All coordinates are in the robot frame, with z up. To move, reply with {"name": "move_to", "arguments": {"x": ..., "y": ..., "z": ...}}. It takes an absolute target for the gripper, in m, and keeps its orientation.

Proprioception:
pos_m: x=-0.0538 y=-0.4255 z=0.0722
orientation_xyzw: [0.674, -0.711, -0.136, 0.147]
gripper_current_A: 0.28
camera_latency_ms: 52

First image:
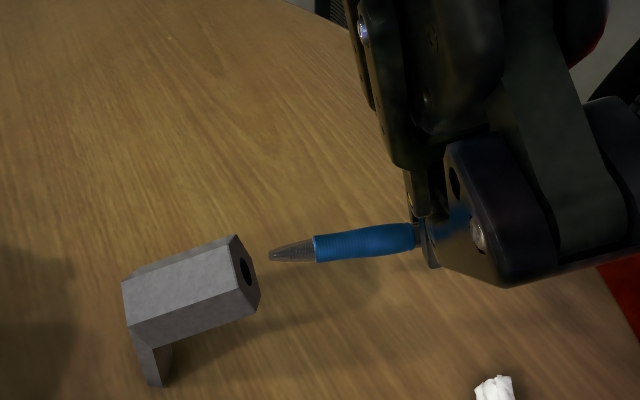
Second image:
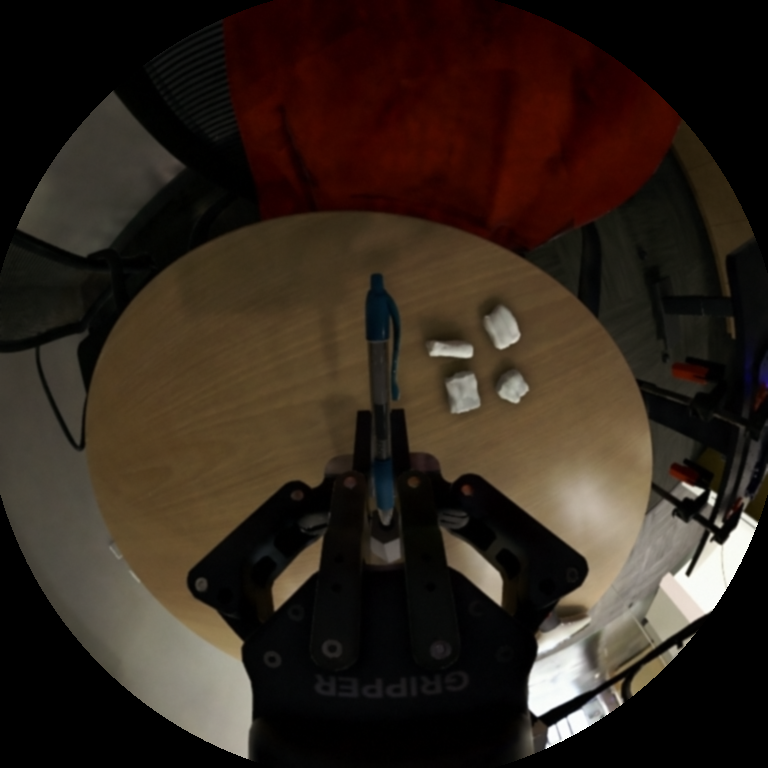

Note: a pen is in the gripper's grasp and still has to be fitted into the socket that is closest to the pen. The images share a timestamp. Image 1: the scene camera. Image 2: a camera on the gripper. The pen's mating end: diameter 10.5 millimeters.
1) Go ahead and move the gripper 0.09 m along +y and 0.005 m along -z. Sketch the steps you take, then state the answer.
Now at x=-0.0538 y=-0.4255 z=0.0722
Move by x=0.0000 y=0.0900 z=-0.0050
x: -0.0538 + 0.0000 = -0.0538
y: -0.4255 + 0.0900 = -0.3355
z: 0.0722 - 0.0050 = 0.0672
Answer: {"name": "move_to", "arguments": {"x": -0.0538, "y": -0.3355, "z": 0.0672}}
